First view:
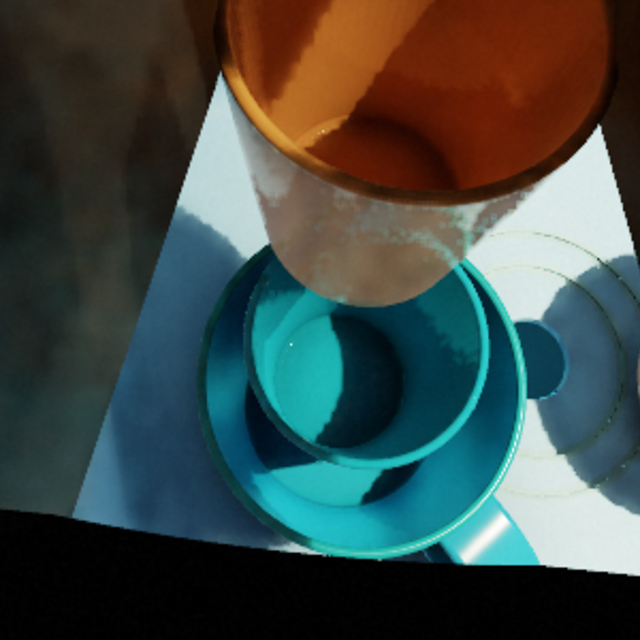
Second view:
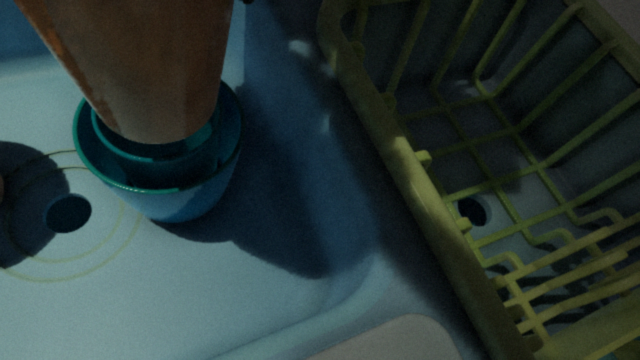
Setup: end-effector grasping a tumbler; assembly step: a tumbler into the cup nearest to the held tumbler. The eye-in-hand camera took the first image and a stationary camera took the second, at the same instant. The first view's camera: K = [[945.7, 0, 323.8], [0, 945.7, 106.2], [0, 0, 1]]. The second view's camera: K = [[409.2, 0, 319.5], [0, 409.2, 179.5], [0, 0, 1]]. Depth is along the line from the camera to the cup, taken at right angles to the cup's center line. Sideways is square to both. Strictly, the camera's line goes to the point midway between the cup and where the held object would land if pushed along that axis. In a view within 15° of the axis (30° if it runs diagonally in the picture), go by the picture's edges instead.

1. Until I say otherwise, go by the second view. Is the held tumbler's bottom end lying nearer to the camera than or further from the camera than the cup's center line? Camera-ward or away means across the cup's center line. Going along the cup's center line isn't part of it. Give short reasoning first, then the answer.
The second view: leading end at (158, 95), cup at (159, 108)
The first view: leading end at (364, 208), cup at (367, 336)
Let g be the gap along the axis, d the offset away from the second view's camera, and s the offset to the right in the second view
s ≈ 0.4 mm
In the second view it looks 3.2 mm out along the axis: 0.63 g + 0.78 d = 3.2
In the first view it looks 14.9 mm out along the axis: 0.22 g - 0.68 d - 0.7 s = 14.9
Solving: g = 23.4 mm, d = -14.8 mm
Answer: Nearer
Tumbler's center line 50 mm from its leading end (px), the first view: (415, 25)
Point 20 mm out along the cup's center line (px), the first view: (384, 311)
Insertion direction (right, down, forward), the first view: [-0.08, 0.40, 0.91]
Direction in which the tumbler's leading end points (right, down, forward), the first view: [-0.07, 0.47, 0.88]
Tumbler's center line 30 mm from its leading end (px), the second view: (136, 5)
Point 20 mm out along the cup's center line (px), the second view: (148, 64)
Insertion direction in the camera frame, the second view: [-0.18, 0.48, 0.86]
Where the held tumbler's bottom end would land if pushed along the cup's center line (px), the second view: (170, 144)
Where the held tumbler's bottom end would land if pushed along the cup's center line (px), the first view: (347, 251)

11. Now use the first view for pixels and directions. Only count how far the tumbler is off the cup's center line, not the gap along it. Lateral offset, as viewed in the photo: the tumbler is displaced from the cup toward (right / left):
Left

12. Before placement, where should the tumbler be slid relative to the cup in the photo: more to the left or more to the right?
It should be slid more to the right.

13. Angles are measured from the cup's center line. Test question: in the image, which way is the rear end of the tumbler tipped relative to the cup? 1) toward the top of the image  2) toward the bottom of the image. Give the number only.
1
